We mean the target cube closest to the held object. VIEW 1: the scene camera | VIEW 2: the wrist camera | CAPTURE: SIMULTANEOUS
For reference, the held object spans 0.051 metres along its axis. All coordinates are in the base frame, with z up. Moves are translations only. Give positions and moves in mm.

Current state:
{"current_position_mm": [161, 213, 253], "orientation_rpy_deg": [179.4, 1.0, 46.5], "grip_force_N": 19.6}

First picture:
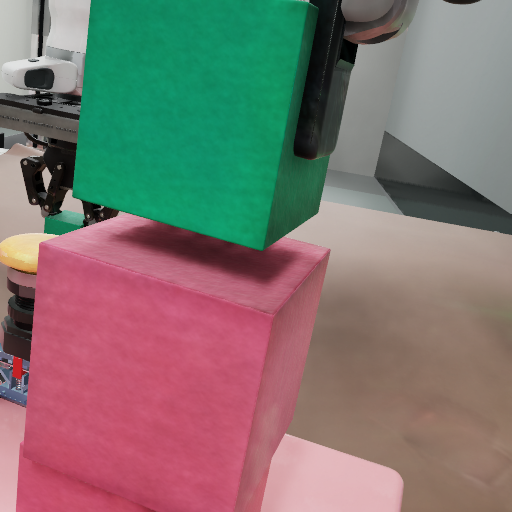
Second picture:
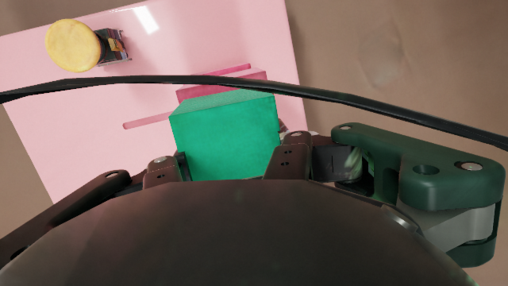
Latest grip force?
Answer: 19.6 N
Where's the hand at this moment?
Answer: [161, 213, 253]
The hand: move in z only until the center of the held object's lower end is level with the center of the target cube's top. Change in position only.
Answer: [0, 0, -11]
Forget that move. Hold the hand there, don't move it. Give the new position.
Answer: [161, 213, 253]
